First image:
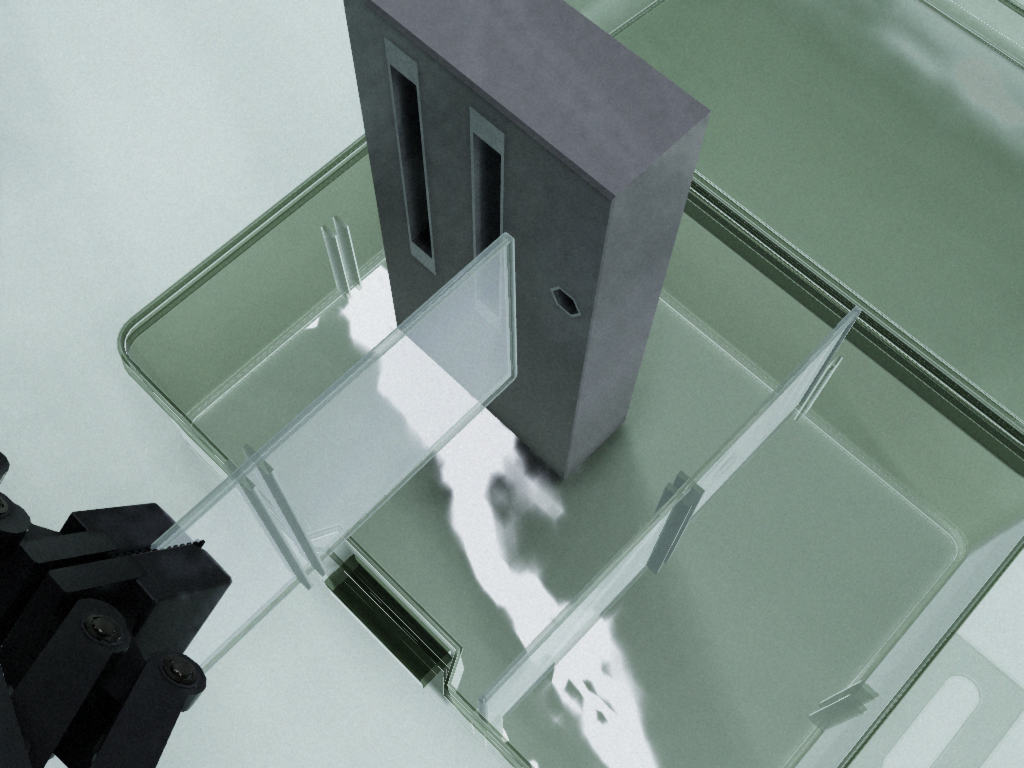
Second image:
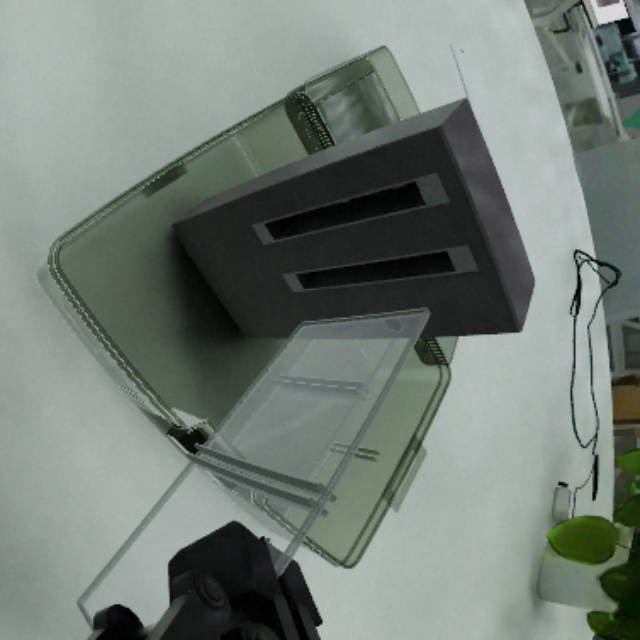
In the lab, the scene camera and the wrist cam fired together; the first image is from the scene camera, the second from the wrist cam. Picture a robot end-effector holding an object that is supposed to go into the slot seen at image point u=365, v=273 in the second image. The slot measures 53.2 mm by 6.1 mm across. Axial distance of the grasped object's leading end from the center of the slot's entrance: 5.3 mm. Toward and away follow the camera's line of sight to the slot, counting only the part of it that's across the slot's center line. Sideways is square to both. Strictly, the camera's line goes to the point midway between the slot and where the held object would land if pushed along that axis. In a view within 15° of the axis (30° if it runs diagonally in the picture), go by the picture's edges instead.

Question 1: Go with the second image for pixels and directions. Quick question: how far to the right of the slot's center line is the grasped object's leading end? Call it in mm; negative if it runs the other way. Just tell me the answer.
6
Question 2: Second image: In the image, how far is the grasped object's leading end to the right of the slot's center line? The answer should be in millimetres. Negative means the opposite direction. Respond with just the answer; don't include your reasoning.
6
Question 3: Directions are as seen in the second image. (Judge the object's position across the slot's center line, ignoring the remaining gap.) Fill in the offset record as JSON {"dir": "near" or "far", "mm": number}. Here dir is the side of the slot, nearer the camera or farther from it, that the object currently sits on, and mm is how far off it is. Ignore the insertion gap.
{"dir": "far", "mm": 12}
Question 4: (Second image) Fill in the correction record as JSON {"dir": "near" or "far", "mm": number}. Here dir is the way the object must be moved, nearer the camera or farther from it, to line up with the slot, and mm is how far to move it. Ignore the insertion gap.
{"dir": "near", "mm": 12}
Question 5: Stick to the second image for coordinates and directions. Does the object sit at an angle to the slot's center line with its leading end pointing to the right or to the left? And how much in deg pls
left, 1°
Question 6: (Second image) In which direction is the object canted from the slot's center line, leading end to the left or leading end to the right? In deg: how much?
left, 1°
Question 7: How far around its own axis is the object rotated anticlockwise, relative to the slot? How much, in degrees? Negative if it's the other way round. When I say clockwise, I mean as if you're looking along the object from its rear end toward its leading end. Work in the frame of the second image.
3
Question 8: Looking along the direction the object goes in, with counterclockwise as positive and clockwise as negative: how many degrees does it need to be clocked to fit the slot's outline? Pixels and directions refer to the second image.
-3°
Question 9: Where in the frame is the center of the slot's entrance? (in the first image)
(487, 235)
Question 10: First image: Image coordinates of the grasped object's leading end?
(512, 311)
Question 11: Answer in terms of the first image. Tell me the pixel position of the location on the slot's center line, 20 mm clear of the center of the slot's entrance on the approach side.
(404, 306)
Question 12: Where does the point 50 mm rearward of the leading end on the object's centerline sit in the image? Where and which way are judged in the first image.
(301, 505)
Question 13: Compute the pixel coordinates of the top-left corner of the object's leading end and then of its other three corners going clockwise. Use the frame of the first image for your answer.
(507, 229), (514, 234), (517, 377), (511, 372)
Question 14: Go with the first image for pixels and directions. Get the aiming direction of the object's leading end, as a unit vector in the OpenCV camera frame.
[0.69, -0.65, 0.32]
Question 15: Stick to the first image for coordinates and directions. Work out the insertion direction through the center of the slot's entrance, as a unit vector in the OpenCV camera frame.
[0.70, -0.65, 0.31]
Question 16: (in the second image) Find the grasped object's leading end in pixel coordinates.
(358, 318)
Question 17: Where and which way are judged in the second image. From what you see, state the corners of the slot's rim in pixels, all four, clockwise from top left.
(294, 274), (447, 250), (456, 271), (304, 289)
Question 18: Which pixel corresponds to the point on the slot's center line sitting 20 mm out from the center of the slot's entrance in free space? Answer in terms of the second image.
(328, 321)
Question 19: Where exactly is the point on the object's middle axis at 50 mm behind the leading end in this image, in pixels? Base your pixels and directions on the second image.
(259, 461)
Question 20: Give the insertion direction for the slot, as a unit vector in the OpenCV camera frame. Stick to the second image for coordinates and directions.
[0.46, -0.53, 0.71]
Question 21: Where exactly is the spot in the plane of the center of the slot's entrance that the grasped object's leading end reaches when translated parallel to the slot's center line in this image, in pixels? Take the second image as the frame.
(366, 306)
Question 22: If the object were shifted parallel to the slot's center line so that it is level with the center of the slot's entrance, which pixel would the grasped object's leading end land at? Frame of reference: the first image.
(533, 292)
